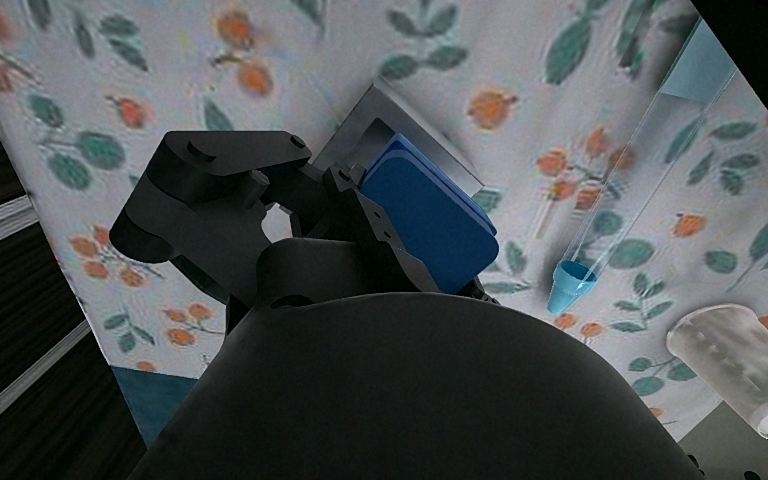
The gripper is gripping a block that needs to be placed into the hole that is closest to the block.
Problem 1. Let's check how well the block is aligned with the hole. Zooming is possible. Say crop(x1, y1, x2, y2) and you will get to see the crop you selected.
crop(210, 30, 560, 380)
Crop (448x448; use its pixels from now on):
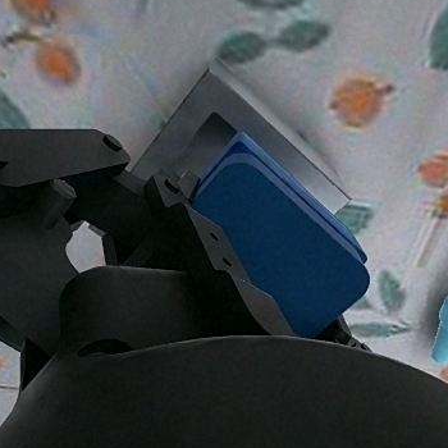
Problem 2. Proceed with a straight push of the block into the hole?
Not yet. Tilt the block's rear end 6.4° to the far side, pivoting on its leading end. Shift the block 12.5 mm left and 0.9 mm to the far side. Then guide it straight in.
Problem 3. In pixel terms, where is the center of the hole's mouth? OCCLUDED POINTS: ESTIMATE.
(222, 206)
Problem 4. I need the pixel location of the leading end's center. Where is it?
(247, 236)
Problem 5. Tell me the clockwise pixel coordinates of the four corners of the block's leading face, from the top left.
(241, 128), (353, 232), (252, 325), (145, 240)
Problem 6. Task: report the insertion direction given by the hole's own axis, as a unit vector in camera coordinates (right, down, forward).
[0.05, -0.51, 0.86]
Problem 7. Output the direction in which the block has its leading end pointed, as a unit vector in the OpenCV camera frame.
[0.06, -0.41, 0.91]
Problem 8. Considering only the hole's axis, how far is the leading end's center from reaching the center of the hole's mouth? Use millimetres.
34.1 mm
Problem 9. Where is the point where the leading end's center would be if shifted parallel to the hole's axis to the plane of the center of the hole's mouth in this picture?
(247, 206)
